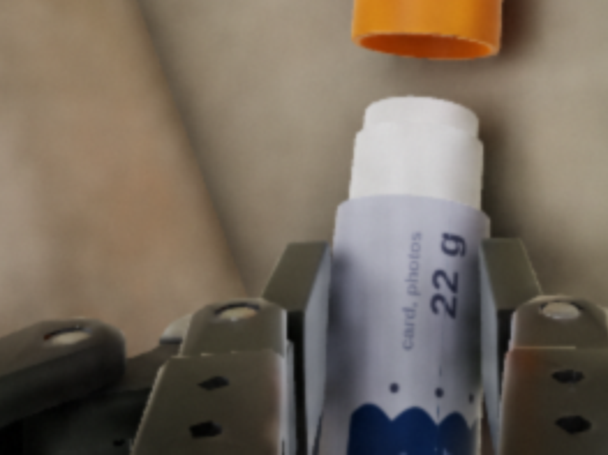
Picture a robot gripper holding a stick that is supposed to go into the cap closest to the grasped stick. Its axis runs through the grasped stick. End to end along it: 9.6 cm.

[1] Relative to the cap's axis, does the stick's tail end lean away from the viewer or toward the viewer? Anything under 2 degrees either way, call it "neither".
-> Toward
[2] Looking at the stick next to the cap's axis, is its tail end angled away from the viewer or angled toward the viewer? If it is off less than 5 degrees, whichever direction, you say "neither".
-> Toward
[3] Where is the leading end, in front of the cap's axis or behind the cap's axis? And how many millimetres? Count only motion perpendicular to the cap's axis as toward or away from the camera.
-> Unclear from this view: somewhere between 1.0 mm in front and 9.0 mm behind. A closer look or another angle would help.
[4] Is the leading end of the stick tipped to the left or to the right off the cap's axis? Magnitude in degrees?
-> Right, 0.8 degrees
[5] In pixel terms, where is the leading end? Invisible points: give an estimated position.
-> (421, 118)
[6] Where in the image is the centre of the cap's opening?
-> (425, 46)
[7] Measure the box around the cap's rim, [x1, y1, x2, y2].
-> [358, 33, 491, 58]
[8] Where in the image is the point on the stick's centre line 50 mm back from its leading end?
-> (397, 412)
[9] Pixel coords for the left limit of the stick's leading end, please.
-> (365, 113)
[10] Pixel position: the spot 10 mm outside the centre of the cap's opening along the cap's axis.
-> (421, 101)
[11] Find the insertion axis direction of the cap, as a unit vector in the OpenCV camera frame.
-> [0.07, -0.98, 0.21]
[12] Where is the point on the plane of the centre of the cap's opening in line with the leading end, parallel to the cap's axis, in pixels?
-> (426, 51)
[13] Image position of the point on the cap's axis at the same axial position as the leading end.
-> (420, 115)
